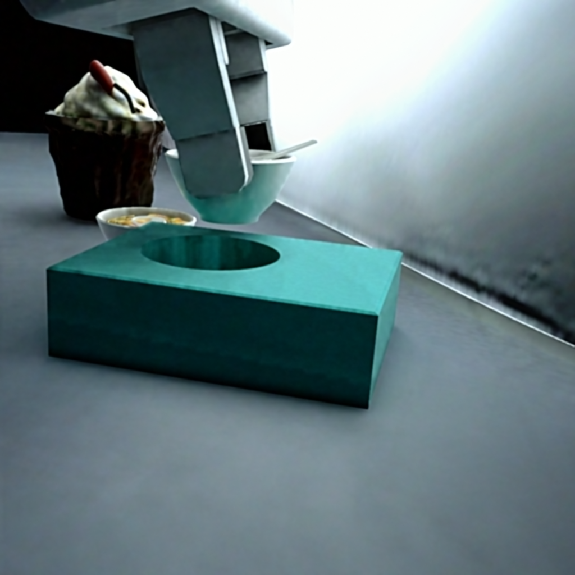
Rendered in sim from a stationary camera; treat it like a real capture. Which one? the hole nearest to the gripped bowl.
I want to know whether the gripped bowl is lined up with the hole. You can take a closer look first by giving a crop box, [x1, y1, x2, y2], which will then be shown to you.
[70, 160, 390, 480]
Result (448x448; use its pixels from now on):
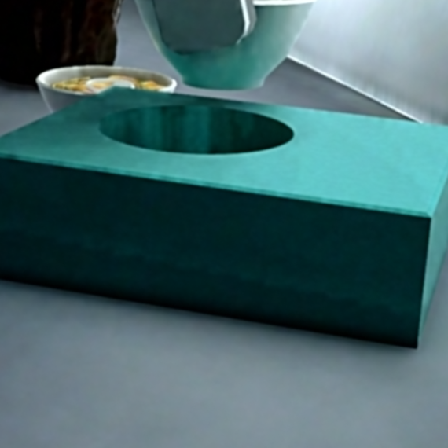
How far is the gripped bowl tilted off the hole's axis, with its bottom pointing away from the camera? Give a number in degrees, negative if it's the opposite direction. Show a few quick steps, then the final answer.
Bottom at (222, 82)
10 mm back along its center line: (223, 41)
If it were straight, that would be at (224, 41)
The difference has a component of 0.2 px further from the camera
At about 0.69 px/mm, that's 0.2 / 0.69 = 0.3 mm
Its rear end leans asin(0.3 / 10) = 2° that way, so its bottom points nearer to the camera
Answer: -2
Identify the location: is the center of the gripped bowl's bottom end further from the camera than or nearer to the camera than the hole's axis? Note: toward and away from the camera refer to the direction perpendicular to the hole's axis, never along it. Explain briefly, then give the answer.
Bottom at (222, 82), hole at (196, 127)
Gap along the axis ≈ 4.5 mm
Pushed straight in, it lands at (221, 101)
Its miss has a component of 27.9 px further from the camera
Scale that way ≈ 1.01 px/mm
Offset = 27.9 / 1.01 = 27.6 mm
Answer: Further
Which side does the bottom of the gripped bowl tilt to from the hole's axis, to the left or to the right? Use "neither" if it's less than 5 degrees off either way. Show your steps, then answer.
Bottom at (222, 82)
10 mm back along its center line: (223, 41)
If it were straight, that would be at (224, 41)
The difference has a component of 1.0 px to the left
At about 4.2 px/mm, that's 1.0 / 4.2 = 0.2 mm
Its rear end leans asin(0.2 / 10) = 1° that way, so its bottom points to the right
Answer: neither
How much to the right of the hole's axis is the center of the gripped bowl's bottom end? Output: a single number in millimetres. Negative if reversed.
5.4
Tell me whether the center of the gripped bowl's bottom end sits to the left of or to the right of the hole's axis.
Right
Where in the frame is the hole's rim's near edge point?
(194, 154)
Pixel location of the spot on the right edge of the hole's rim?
(294, 132)
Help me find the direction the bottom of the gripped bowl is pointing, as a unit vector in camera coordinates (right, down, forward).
[-0.04, 0.96, 0.27]
